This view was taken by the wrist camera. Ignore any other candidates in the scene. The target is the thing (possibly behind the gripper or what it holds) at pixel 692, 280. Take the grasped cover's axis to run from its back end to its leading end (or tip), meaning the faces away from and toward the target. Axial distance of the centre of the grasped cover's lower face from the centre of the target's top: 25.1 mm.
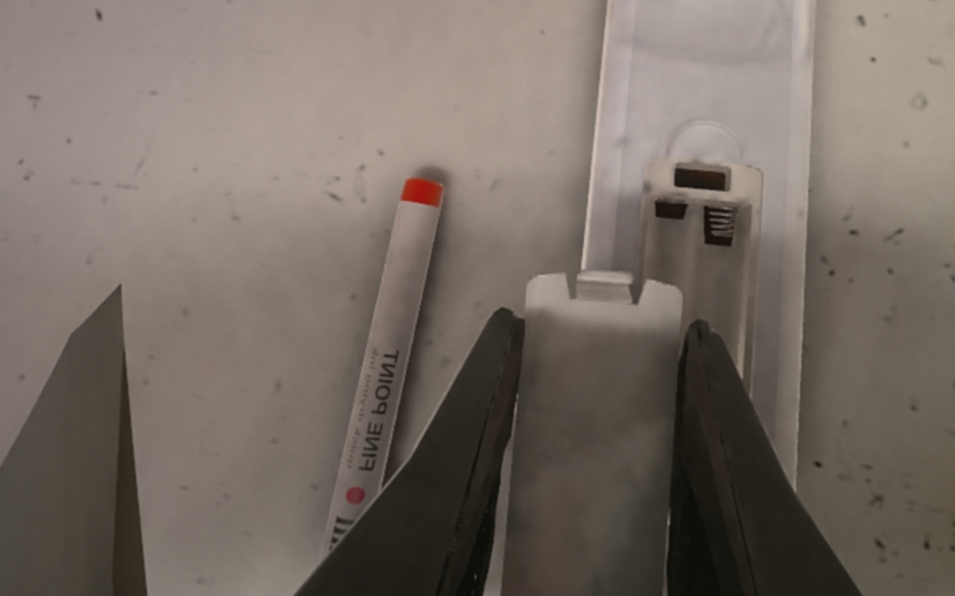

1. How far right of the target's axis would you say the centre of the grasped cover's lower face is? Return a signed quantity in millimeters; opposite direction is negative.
-18.5
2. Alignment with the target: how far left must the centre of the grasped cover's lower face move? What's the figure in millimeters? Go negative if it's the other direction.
-18.5
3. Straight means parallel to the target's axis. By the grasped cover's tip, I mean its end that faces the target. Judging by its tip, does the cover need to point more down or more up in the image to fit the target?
down
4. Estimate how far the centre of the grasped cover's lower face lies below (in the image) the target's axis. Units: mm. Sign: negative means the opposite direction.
0.2
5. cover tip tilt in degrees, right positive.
-4
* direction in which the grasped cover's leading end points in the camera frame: [-0.05, 0.07, 1.00]
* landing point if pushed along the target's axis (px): (603, 281)
